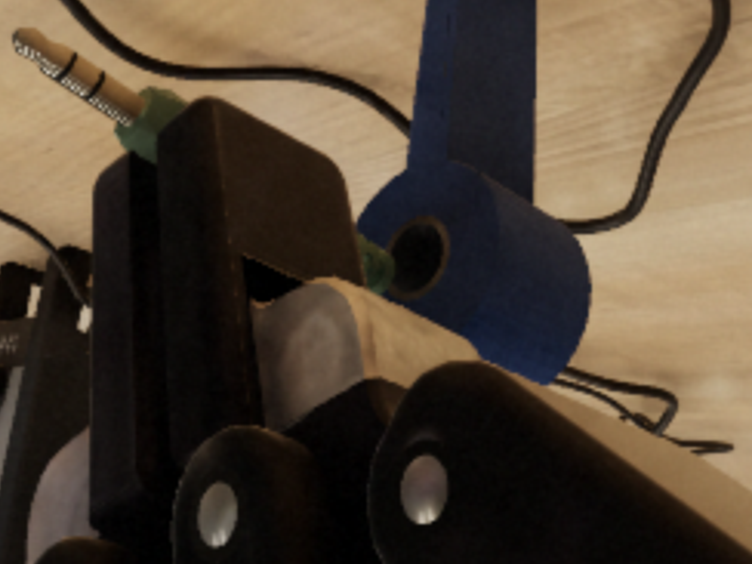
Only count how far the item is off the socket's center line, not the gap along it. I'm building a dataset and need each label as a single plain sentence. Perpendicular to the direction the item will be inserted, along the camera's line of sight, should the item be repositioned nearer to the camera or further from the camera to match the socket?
It should be repositioned nearer to the camera.
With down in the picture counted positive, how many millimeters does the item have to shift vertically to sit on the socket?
-3.9 mm
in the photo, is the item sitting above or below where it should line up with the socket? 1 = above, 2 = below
2
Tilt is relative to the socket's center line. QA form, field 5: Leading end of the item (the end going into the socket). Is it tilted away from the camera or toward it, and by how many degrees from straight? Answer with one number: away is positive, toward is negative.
-8°
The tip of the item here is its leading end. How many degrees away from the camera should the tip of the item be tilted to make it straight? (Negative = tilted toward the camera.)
8°
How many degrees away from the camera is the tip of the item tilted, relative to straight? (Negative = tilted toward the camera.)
-8°
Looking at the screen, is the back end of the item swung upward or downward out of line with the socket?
upward
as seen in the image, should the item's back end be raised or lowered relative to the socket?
it should be lowered.
